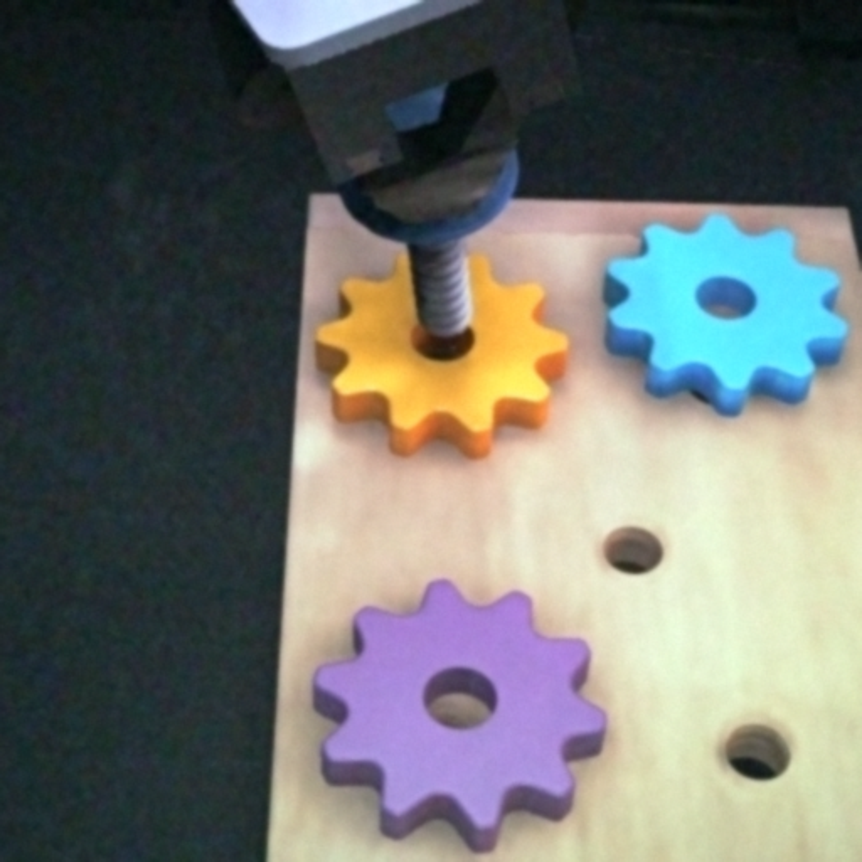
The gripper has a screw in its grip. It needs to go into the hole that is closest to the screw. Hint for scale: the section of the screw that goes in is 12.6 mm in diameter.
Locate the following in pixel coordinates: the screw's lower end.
(444, 317)
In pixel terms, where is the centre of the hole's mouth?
(442, 337)
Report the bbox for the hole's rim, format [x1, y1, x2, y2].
[410, 314, 474, 360]
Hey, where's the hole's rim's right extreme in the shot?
(474, 339)
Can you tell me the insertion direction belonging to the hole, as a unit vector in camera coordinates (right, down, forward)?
[-0.03, 0.66, 0.75]
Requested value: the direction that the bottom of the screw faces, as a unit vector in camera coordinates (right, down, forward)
[0.08, 0.54, 0.84]
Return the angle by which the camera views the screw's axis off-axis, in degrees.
36°
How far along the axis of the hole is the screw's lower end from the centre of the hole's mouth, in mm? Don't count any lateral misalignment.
6.3 mm
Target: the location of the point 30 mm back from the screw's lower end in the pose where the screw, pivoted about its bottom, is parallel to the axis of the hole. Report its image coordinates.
(450, 209)
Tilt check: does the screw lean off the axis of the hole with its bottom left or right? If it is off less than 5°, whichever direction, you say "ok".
Right
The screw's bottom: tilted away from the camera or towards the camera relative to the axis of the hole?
Away
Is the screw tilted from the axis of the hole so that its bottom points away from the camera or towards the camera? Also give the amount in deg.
Away, 9°
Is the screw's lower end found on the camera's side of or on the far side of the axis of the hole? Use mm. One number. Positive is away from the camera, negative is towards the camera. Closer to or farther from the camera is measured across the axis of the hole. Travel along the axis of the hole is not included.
-0.3
